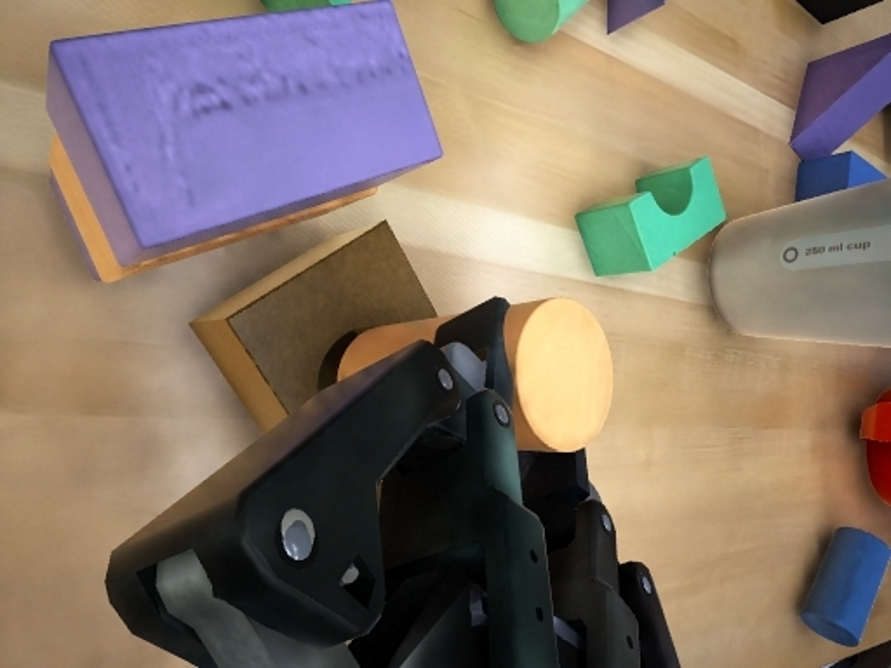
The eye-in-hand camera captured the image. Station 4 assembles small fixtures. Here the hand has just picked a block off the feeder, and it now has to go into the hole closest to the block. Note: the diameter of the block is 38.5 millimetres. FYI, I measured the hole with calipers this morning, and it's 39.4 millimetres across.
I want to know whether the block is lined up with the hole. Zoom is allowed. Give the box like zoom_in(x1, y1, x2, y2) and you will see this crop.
zoom_in(310, 180, 750, 620)
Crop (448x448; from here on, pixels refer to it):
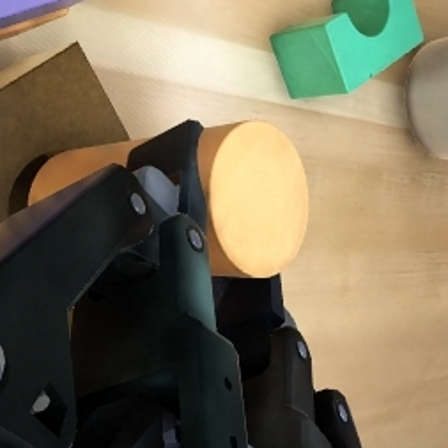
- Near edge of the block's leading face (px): (26, 201)
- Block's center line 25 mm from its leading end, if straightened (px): (118, 212)

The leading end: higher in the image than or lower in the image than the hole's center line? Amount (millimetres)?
Higher, 0.2 mm

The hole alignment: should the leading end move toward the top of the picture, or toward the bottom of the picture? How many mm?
Down, 0.2 mm
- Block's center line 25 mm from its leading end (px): (126, 205)
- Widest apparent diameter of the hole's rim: 116 px
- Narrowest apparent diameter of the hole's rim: 103 px
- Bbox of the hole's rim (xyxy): [7, 149, 112, 264]
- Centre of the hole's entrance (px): (62, 207)
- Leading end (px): (77, 208)
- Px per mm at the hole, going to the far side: 2.6
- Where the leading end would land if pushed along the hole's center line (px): (63, 206)

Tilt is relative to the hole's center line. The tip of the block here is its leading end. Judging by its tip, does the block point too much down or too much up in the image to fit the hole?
down

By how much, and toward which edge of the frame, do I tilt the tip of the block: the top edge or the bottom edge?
5° toward the top edge

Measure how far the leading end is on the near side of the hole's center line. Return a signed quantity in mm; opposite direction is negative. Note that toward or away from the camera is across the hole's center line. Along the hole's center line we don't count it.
-0.4

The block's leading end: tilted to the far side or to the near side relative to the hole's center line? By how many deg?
Near side, 7 degrees
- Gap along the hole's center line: 9.3 mm
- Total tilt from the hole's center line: 9 degrees
